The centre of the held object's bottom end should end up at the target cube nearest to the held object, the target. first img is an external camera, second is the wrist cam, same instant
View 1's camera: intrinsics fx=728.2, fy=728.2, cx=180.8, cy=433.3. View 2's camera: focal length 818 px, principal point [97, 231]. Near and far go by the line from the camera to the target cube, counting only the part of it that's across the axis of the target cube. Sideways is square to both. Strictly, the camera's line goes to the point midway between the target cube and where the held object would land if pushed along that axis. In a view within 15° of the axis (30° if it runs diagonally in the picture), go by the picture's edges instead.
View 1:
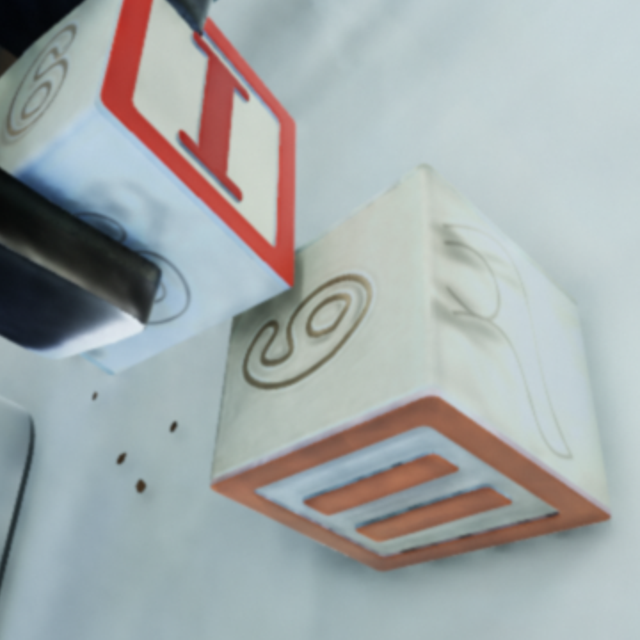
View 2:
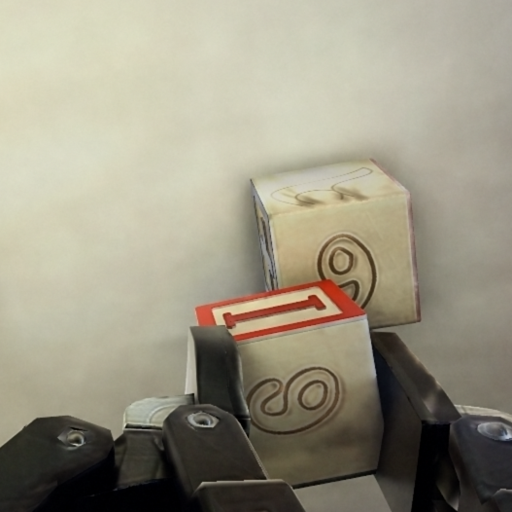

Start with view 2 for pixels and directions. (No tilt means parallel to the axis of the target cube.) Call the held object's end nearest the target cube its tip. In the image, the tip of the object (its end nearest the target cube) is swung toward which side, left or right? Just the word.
left

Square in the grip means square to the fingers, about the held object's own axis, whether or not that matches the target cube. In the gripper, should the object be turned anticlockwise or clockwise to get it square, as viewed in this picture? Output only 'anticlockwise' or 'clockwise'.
clockwise

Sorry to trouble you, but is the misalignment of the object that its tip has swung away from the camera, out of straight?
Yes

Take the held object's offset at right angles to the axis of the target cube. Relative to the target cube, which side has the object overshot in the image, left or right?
Left

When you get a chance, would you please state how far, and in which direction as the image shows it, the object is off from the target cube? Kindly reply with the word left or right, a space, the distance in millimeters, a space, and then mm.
left 22.3 mm

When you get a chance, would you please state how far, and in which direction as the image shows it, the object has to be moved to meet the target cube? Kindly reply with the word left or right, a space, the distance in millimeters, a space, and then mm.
right 22.3 mm

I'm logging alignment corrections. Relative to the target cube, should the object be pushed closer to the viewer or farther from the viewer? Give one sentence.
It should be pushed closer to the viewer.

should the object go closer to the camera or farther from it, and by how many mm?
closer to the camera, 9.3 mm

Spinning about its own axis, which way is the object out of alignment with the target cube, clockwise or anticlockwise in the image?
It's out anticlockwise.

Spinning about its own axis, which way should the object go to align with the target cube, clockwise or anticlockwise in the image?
It should go clockwise.

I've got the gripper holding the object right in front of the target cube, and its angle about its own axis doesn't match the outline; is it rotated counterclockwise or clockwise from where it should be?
It's rotated 2° counterclockwise from where it should be.
